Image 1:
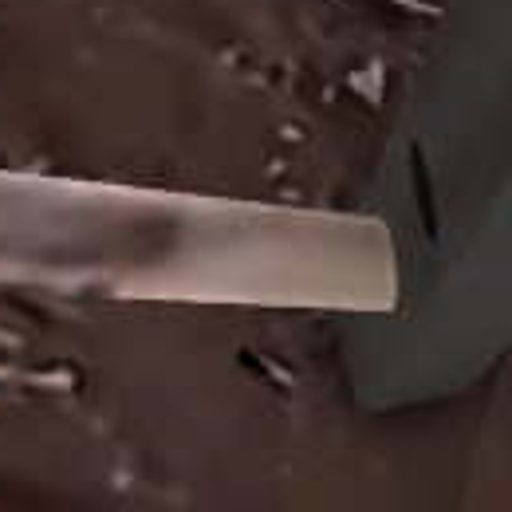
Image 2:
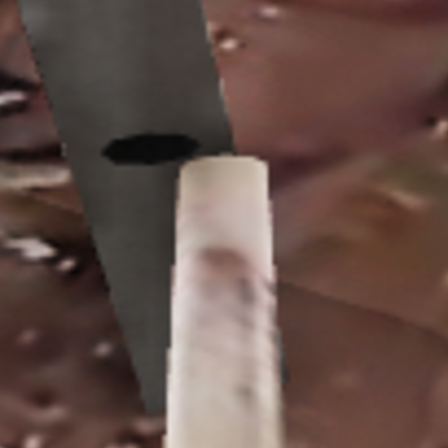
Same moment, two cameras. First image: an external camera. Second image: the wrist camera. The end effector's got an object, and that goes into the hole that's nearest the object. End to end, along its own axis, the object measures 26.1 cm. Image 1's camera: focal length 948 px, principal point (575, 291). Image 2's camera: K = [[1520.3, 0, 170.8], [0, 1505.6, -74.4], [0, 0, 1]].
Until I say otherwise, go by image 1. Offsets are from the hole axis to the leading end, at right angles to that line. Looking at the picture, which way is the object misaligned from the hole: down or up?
Down
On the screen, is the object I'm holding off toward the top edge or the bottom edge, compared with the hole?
bottom
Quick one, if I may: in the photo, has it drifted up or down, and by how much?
Down, 10 mm
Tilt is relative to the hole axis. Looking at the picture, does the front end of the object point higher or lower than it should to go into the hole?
lower
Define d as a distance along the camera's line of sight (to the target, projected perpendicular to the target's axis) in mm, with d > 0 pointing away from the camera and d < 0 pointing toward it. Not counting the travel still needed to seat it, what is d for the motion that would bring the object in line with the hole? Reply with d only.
5
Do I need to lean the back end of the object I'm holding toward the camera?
No.
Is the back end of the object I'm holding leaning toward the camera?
Yes.
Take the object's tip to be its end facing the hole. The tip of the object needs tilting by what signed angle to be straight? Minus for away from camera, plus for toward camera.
+14°
